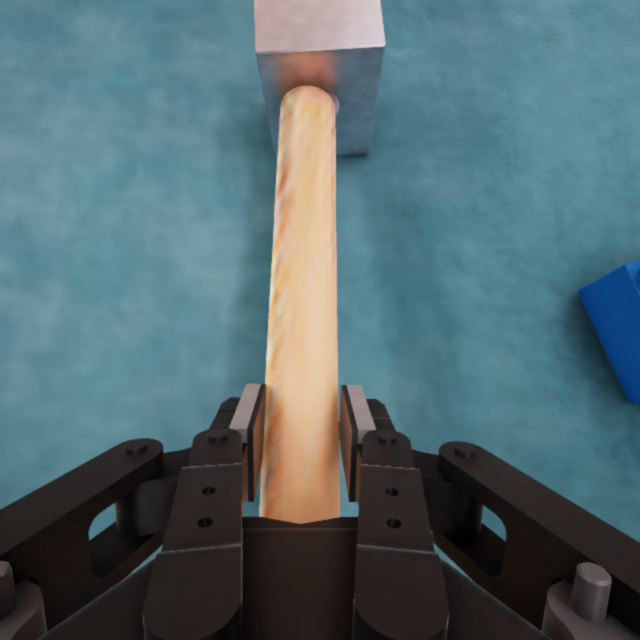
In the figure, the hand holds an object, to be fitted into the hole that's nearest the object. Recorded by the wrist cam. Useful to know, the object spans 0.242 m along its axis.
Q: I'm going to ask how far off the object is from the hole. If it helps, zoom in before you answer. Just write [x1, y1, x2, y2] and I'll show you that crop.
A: [160, 50, 410, 300]
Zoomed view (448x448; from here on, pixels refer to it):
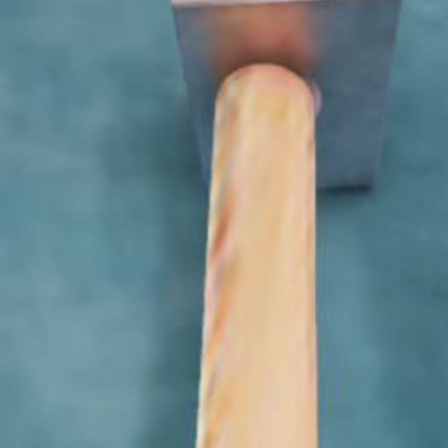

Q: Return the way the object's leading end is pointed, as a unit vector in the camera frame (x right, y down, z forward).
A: [0.00, -0.92, 0.40]

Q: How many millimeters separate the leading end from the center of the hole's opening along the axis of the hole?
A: 4 mm

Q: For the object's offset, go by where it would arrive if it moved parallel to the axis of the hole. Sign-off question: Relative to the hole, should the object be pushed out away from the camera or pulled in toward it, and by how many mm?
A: Out away from the camera, 6 mm

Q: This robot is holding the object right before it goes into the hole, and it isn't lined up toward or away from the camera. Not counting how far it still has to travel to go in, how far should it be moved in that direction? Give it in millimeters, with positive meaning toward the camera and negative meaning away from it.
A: -6 mm

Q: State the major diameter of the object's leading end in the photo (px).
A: 97

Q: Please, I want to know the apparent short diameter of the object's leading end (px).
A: 79

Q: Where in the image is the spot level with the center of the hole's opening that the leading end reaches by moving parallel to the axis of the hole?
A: [263, 90]

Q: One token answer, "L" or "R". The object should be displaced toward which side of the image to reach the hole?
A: R

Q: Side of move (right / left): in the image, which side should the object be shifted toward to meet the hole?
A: Right

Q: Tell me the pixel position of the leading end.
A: [264, 103]

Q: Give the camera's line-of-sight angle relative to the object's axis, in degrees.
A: 41

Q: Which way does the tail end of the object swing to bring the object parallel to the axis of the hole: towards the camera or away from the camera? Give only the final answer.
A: away

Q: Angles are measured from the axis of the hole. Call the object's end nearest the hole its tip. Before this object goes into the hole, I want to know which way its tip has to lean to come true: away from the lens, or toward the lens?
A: Toward the lens

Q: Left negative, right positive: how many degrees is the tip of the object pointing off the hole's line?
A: 4°

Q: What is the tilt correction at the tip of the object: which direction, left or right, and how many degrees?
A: Left, 4°
